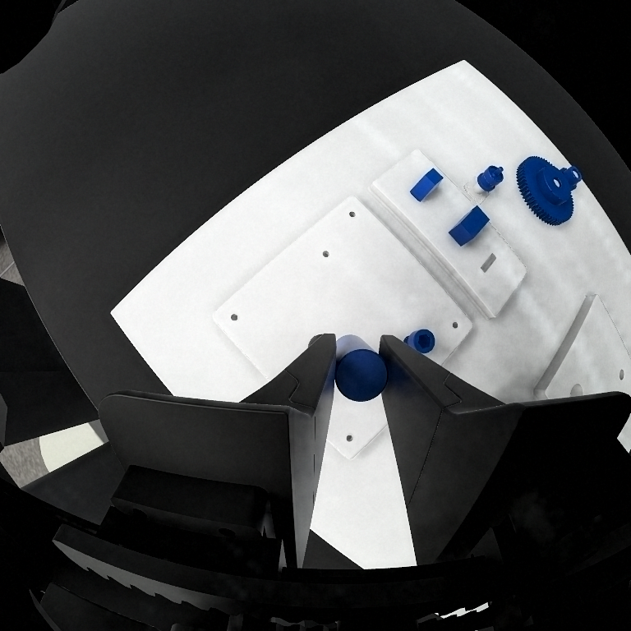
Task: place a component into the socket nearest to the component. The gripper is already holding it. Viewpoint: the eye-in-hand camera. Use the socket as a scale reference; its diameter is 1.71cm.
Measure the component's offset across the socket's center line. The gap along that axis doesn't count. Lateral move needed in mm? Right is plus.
-7.7 mm
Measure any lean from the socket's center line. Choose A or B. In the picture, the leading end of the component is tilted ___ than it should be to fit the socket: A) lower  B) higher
B
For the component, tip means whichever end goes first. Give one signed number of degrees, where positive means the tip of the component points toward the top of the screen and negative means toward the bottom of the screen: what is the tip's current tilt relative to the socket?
9.4
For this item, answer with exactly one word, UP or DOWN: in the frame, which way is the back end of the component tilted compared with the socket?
DOWN
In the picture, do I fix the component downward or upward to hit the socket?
Fix it upward in the picture.
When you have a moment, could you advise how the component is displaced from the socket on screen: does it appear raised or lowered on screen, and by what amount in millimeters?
Lowered, 2.5 mm
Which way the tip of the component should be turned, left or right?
It should be turned to the left.
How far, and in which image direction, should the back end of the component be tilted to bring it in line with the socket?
7.4° to the right
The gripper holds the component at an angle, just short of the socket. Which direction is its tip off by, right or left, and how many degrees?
Right, 7.4 degrees
